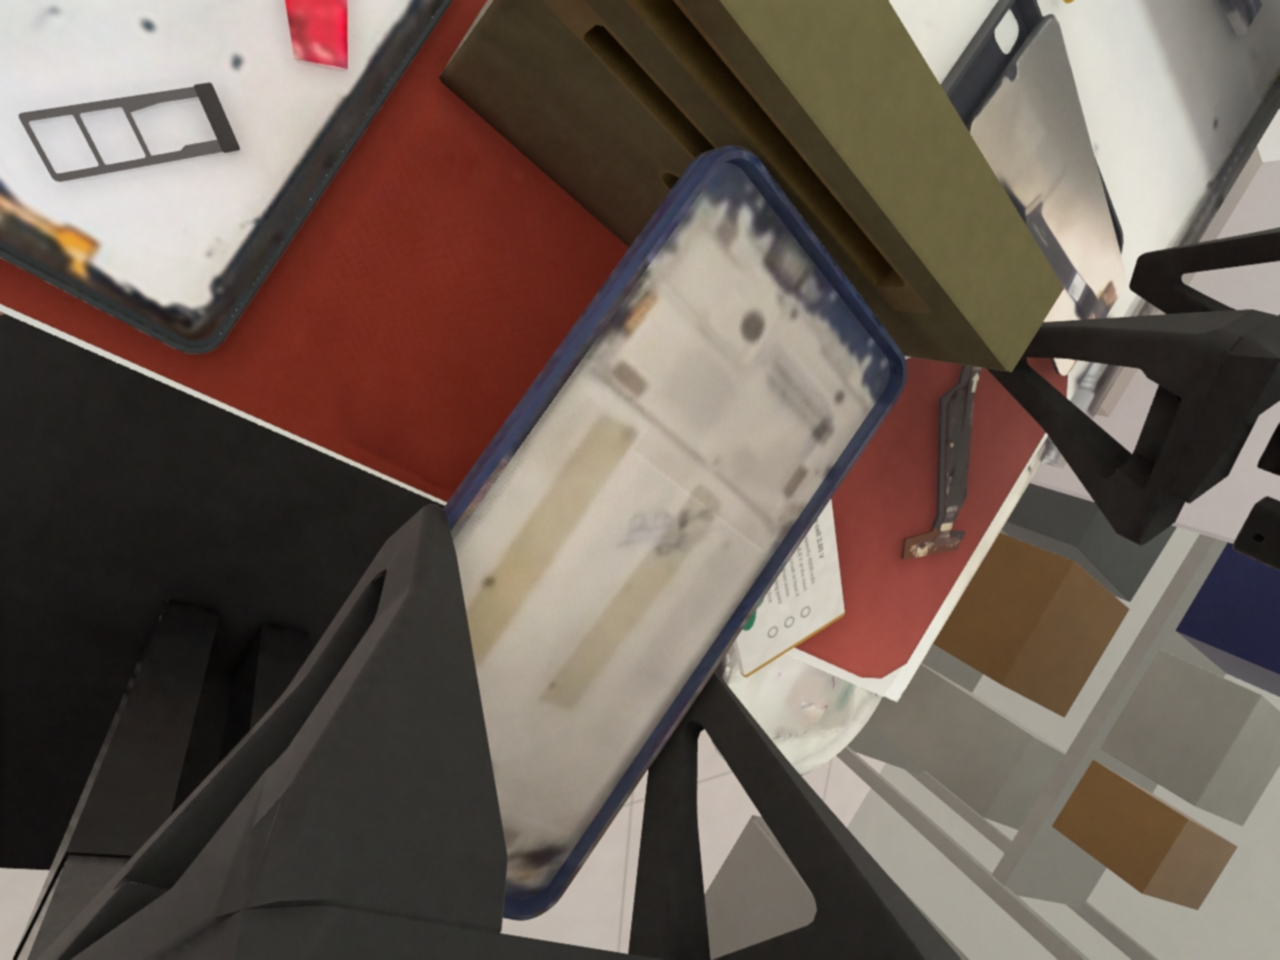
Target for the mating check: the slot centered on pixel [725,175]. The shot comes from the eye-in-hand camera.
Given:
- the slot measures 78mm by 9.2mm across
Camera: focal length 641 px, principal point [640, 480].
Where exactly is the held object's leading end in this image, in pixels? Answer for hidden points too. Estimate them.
[829, 264]
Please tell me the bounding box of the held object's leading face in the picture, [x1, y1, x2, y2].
[724, 138, 913, 361]
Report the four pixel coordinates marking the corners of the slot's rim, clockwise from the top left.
[581, 37], [599, 21], [839, 285], [814, 284]
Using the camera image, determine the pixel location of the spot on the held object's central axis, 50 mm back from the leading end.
[701, 448]
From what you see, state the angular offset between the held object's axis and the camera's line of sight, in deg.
63 degrees
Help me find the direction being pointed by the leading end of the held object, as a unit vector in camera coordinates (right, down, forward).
[0.57, -0.82, 0.06]
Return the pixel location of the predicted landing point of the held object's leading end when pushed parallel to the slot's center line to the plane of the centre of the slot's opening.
[838, 250]
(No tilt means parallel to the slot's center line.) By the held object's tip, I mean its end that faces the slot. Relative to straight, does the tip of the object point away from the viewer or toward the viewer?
away
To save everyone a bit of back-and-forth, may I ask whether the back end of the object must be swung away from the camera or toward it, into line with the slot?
Away
